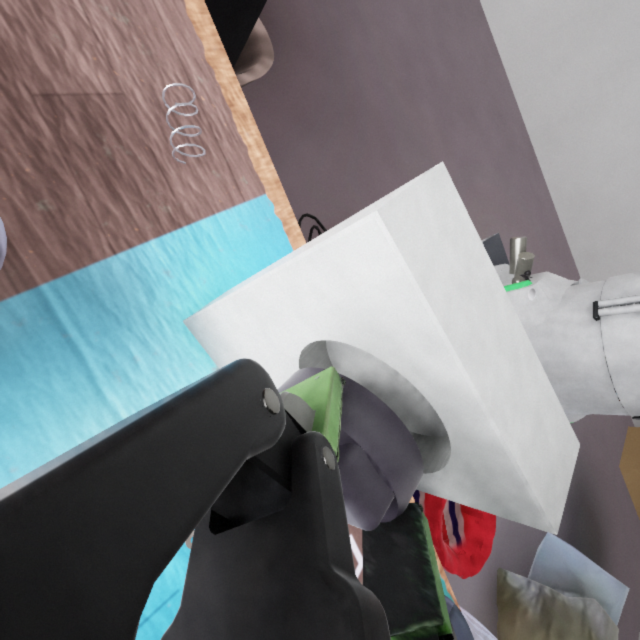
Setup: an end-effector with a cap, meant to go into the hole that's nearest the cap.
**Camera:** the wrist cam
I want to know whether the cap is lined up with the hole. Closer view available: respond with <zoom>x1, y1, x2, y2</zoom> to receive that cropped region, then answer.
<zoom>230, 300, 510, 580</zoom>
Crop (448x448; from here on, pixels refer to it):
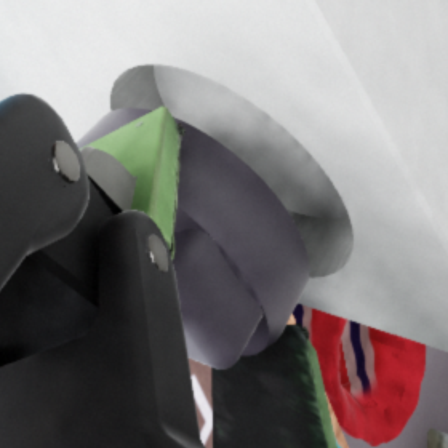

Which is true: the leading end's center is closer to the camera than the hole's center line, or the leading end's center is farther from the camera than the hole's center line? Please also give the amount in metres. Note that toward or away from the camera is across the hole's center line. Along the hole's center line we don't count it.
farther, 0.0154 m

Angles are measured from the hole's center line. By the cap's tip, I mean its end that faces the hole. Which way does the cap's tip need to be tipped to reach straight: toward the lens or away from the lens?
Toward the lens, by 4°.

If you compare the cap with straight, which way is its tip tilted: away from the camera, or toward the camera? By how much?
Away from the camera, 4 degrees
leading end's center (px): (190, 206)
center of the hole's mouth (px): (215, 175)
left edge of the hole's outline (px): (111, 90)
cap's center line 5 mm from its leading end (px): (179, 221)
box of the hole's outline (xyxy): [110, 64, 353, 277]
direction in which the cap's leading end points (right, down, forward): [0.60, -0.53, 0.60]
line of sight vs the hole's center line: 63°
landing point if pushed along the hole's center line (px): (197, 197)
